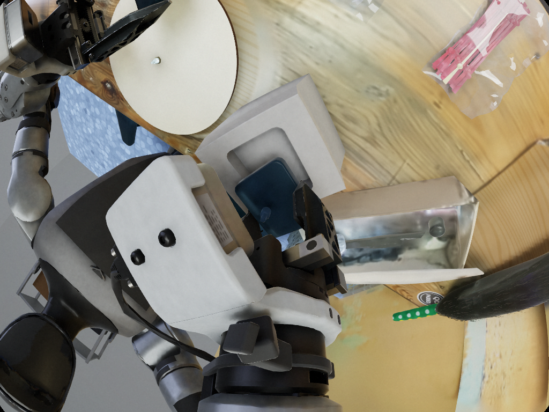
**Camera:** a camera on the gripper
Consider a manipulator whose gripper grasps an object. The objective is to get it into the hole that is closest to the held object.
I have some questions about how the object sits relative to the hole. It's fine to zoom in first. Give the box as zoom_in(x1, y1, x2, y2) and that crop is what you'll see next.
zoom_in(150, 70, 360, 280)
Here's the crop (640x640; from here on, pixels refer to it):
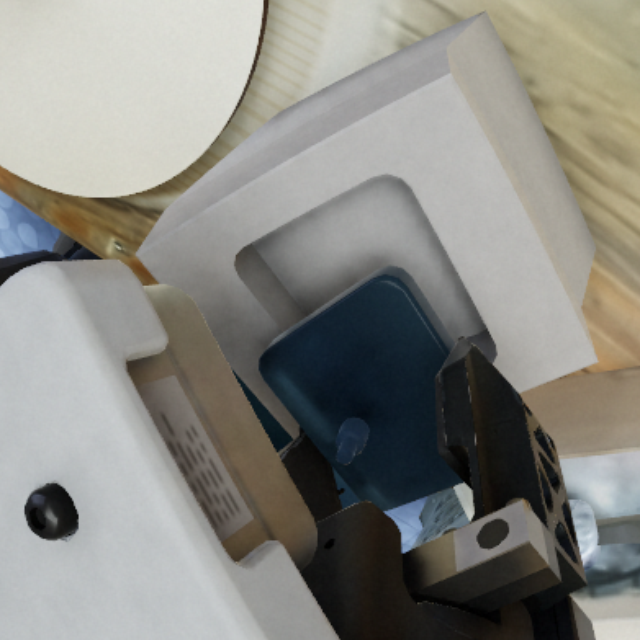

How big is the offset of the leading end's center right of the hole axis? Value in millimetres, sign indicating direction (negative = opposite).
6.7

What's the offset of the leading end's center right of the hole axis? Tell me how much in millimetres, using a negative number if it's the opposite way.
6.7

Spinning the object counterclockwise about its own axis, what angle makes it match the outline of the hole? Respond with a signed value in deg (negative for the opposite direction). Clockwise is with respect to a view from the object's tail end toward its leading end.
-6.8

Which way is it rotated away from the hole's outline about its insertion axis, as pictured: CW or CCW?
CCW

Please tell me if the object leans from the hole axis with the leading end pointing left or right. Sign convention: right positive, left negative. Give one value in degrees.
7.2

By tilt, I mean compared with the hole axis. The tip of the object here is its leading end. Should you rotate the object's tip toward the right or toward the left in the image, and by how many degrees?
Toward the left, 7.2°

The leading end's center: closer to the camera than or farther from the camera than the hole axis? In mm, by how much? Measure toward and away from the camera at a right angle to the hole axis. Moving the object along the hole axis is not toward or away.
Farther, 19.1 mm

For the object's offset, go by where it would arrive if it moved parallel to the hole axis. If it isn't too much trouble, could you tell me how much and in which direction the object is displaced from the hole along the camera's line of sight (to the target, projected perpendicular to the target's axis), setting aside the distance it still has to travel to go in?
19.1 mm away from the camera

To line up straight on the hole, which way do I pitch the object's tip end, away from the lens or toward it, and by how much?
Toward the lens, 14.6°

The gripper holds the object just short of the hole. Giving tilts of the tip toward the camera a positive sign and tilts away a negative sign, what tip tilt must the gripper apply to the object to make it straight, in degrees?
+14.6°

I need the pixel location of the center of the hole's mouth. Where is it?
[372, 308]

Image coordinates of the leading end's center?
[391, 393]

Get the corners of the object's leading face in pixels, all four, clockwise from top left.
[259, 348], [397, 256], [521, 436], [384, 508]

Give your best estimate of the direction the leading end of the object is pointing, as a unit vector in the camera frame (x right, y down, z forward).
[0.16, -0.44, 0.89]

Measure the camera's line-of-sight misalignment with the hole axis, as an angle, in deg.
33.0°

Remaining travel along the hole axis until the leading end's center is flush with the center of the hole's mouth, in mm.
11.5 mm

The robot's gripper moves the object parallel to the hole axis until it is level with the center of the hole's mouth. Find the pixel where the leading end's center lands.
[392, 367]

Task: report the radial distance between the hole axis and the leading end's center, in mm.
20.3 mm
